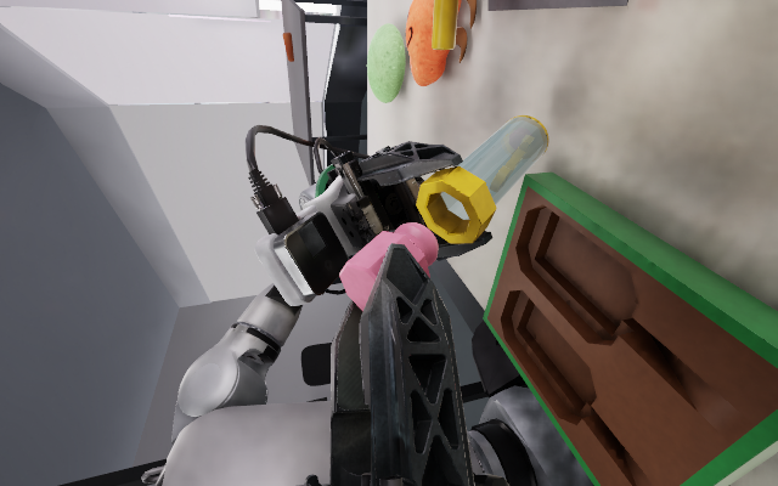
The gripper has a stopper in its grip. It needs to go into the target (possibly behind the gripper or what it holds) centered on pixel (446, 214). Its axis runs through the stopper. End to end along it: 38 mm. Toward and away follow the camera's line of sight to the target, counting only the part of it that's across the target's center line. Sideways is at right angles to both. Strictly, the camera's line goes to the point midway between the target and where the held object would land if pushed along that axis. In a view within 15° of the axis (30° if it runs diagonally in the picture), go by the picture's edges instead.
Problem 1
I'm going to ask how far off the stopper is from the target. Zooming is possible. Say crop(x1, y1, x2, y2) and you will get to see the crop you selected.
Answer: crop(340, 160, 500, 320)
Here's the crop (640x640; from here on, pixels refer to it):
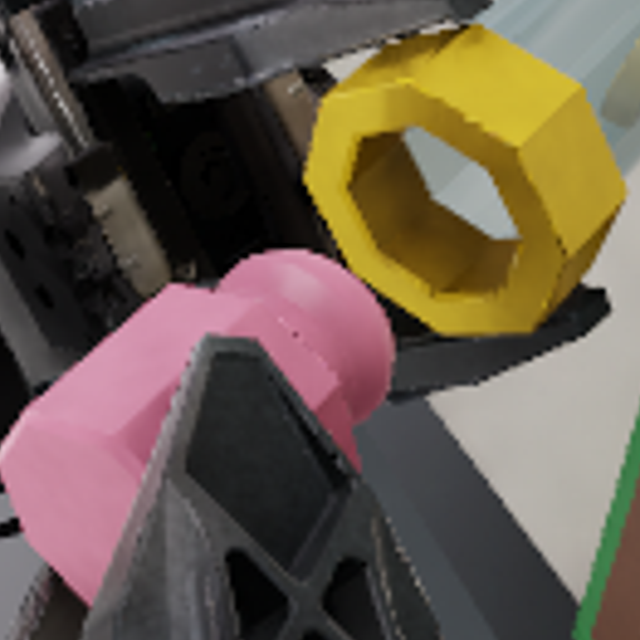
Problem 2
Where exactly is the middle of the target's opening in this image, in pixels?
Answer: (426, 217)
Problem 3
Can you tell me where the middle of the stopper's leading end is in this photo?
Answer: (322, 320)
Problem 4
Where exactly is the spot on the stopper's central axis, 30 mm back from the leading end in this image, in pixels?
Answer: (155, 487)
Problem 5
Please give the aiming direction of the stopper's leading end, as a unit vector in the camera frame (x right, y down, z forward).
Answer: [0.60, -0.55, 0.58]
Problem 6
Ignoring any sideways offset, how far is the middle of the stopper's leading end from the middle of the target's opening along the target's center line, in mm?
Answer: 22.0 mm
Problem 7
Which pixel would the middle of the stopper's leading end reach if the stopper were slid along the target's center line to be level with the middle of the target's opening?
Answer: (433, 212)
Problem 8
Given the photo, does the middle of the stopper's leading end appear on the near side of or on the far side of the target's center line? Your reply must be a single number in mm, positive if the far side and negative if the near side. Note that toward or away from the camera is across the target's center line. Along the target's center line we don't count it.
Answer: -1.6
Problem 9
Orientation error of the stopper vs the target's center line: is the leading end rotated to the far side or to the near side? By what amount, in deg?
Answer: far side, 6.3°
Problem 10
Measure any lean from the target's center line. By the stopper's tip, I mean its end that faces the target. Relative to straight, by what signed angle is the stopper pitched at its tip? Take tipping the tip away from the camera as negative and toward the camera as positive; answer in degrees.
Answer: -6.3°
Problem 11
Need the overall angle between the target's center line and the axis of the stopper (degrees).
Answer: 6.4°
